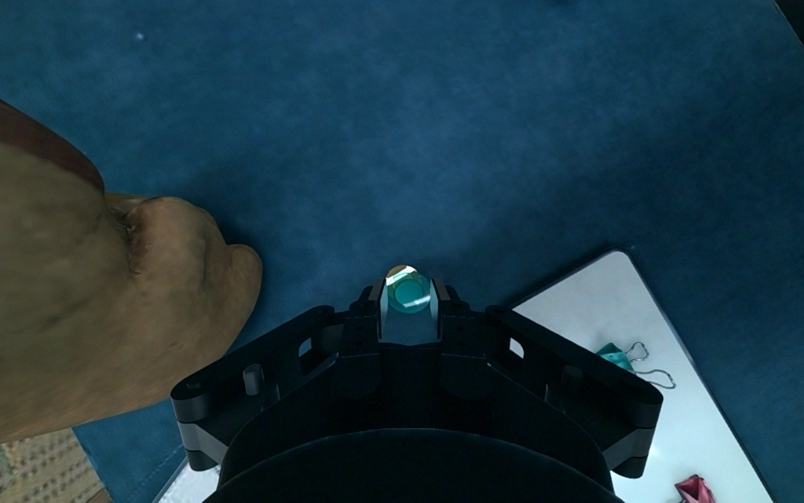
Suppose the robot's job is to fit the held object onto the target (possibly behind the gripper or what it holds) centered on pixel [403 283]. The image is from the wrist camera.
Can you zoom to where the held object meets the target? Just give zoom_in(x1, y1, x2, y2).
zoom_in(360, 230, 460, 330)
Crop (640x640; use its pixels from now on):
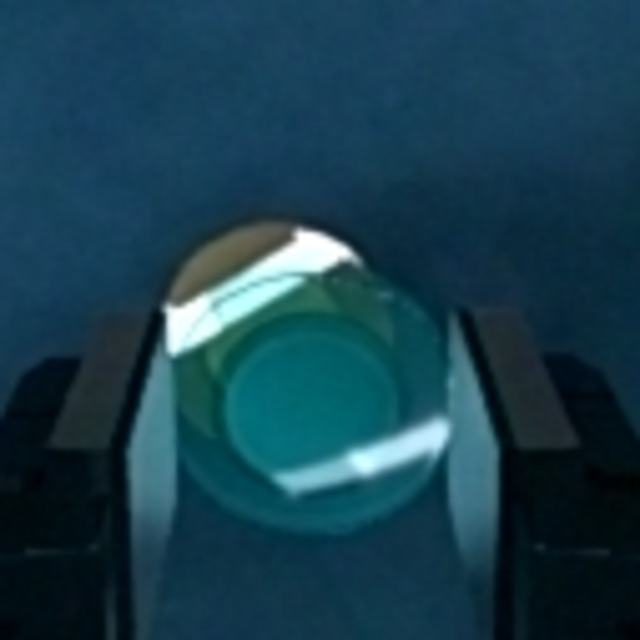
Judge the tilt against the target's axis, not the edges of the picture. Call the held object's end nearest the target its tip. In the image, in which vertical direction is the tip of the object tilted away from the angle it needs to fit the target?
Up
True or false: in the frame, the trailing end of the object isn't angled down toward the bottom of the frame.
False
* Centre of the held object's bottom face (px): (310,385)
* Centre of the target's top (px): (275,342)
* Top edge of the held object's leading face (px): (311,254)
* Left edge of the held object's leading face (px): (169,385)
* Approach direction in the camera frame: [0.03, -0.01, 1.00]
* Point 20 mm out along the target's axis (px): (271,368)
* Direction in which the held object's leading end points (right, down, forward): [0.02, -0.32, 0.95]
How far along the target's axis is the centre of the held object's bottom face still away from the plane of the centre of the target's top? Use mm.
Can't tell exactly from nearly end-on: roughly 16 to 37 mm. A look from the side would settle it.
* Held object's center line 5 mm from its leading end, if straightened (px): (310,393)
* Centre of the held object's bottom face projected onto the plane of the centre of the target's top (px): (310,341)
